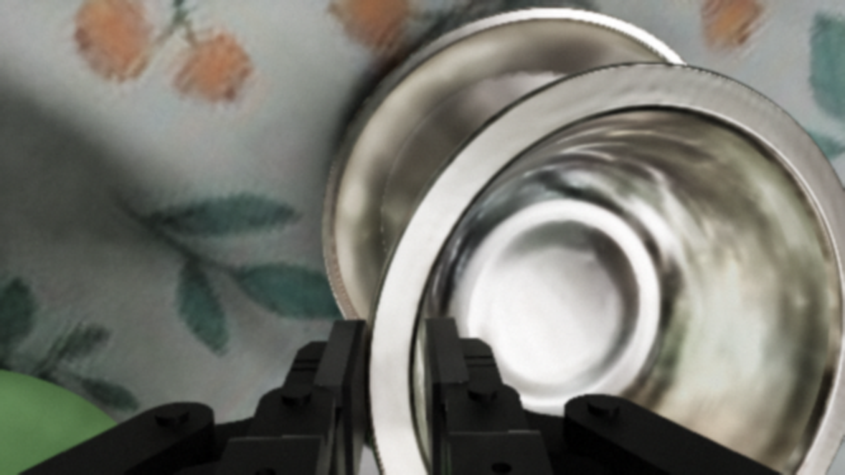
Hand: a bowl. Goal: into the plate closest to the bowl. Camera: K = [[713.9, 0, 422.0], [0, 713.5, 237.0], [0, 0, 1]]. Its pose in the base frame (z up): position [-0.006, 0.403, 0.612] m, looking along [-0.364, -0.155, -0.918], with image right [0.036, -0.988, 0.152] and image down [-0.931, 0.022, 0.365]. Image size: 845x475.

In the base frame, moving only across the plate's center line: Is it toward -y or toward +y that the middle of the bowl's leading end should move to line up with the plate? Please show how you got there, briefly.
Move to the right ≈ 3.0 mm, along [0.04, -1.00, 0.00]
Move toward the bottom of the picture ≈ -13.8 mm, along [-1.00, -0.04, 0.00]
y: 3.0 × -1.0 + -13.8 × -0.04 = -2.4 mm
Answer: -y

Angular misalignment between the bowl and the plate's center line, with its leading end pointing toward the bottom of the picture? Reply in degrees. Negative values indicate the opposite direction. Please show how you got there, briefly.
Leading end at (555, 312)
30 mm back along its center line: (611, 338)
If it were straight, that would be at (594, 367)
The difference has a component of 25.0 px toward the top of the picture
At about 3.46 px/mm, that's 25.0 / 3.46 = 7.2 mm
Its tail end leans asin(7.2 / 30) = 14° that way, so its leading end points toward the bottom of the picture
Answer: +14

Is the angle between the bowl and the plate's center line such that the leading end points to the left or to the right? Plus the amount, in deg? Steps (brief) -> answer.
Leading end at (555, 312)
30 mm back along its center line: (611, 338)
If it were straight, that would be at (594, 367)
The difference has a component of 16.6 px to the right
At about 3.79 px/mm, that's 16.6 / 3.79 = 4.4 mm
Its tail end leans asin(4.4 / 30) = 8° that way, so its leading end points to the left
Answer: left, 8°

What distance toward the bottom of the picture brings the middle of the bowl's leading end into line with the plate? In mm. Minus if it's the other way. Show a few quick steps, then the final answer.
Leading end at (555, 312), plate at (535, 228)
Gap along the axis ≈ 32.7 mm
Pushed straight in, it lands at (524, 267)
Its miss has a component of 38.6 px toward the bottom of the picture
Scale that way ≈ 2.8 px/mm
Offset = 38.6 / 2.8 = 13.8 mm
Answer: -13.8

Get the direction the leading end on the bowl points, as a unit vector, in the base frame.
[-0.25, 0.14, -0.96]

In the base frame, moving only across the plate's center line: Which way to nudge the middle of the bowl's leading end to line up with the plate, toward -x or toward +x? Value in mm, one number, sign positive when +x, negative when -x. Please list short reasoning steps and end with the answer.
Move to the right ≈ 3.0 mm, along [0.04, -1.00, 0.00]
Move toward the bottom of the picture ≈ -13.8 mm, along [-1.00, -0.04, 0.00]
x: 3.0 × 0.04 + -13.8 × -1.0 = 13.9 mm
Answer: +13.9

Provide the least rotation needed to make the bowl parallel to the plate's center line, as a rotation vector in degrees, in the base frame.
[-8, -14, 0]

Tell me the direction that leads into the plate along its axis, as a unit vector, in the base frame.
[0.00, 0.00, -1.00]

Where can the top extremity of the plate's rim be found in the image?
(548, 19)

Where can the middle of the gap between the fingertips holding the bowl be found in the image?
(395, 372)

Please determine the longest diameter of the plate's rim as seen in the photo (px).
405 px

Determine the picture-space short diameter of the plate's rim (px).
358 px

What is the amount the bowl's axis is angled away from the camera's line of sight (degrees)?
30°

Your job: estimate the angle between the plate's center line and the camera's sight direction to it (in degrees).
27°

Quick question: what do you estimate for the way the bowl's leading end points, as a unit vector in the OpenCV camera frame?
[-0.29, -0.12, 0.95]

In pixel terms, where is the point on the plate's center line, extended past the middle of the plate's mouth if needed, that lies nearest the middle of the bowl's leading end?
(569, 269)

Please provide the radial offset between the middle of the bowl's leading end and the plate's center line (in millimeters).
14.1 mm
